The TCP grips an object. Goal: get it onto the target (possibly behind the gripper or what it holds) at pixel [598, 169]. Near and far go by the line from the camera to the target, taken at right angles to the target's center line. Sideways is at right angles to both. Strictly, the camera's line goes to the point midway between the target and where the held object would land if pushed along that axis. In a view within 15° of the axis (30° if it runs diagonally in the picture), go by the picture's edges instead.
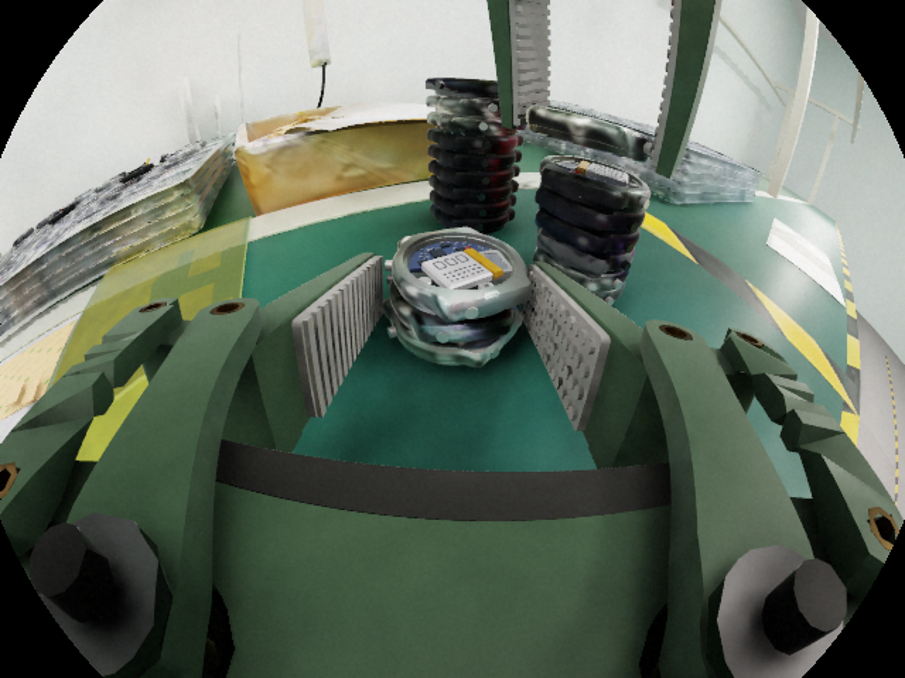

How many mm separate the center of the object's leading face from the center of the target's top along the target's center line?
10.8 mm
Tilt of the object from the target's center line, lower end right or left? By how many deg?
Left, 1°
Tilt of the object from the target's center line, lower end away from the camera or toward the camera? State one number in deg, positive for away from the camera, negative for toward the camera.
-4
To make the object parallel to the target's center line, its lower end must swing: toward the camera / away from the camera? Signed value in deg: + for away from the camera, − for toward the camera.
4
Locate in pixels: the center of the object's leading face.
[587, 144]
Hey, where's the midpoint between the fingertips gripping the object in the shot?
[592, 136]
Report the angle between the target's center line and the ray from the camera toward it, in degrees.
79°
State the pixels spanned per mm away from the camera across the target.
0.5
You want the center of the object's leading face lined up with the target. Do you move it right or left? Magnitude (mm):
Right, 5.9 mm
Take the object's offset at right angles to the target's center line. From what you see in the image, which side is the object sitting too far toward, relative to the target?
The left
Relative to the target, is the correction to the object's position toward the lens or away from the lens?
Away from the lens
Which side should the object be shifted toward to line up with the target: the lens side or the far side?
the far side
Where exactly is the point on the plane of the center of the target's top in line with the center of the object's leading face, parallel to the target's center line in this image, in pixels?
[581, 171]
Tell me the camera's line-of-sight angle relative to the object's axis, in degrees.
87°
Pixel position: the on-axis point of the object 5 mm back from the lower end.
[590, 130]
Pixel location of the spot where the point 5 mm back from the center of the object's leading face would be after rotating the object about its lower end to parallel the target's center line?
[589, 130]
